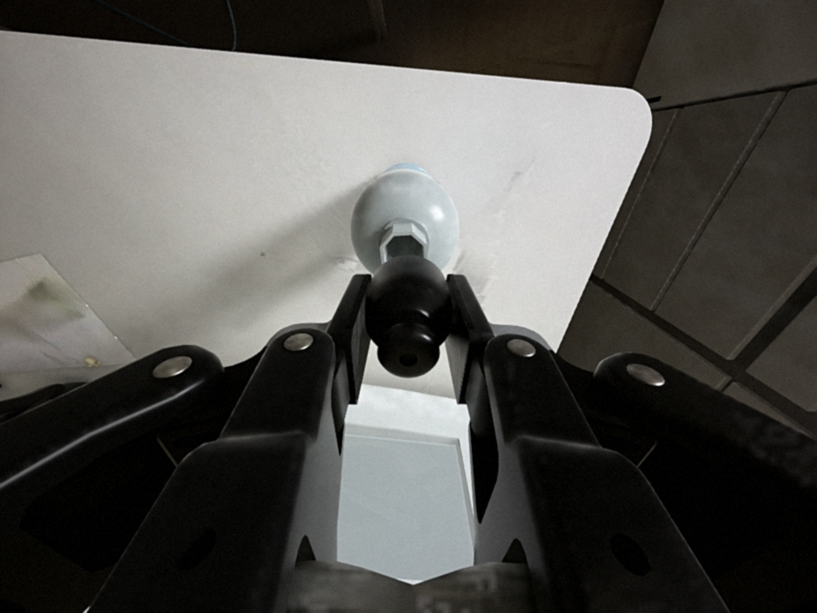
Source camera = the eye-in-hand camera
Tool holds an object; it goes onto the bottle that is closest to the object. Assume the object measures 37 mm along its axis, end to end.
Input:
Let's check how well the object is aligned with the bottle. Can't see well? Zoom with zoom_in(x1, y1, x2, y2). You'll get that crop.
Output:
zoom_in(300, 190, 500, 390)
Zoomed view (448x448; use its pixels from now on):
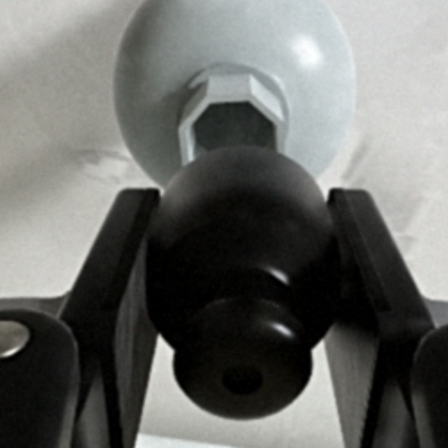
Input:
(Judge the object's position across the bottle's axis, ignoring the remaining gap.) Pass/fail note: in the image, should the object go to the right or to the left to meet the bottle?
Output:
To the left
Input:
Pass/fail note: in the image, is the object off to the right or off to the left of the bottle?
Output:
Off to the right
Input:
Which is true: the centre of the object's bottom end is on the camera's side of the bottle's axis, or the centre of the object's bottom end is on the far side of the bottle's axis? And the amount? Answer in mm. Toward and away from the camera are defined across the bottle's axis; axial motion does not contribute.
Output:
3 mm to the far side
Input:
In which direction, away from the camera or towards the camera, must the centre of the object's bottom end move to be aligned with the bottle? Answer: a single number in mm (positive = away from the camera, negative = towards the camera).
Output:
-3
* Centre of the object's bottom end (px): (242, 224)
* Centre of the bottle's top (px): (232, 146)
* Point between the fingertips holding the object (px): (242, 242)
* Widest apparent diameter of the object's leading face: 171 px
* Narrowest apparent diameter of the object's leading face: 152 px
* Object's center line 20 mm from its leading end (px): (242, 293)
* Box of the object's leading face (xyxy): [157, 143, 328, 295]
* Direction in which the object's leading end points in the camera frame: [0.00, -0.51, 0.86]
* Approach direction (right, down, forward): [-0.01, -0.51, 0.86]
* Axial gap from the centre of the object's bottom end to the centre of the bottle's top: 29 mm
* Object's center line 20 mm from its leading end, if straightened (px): (243, 293)
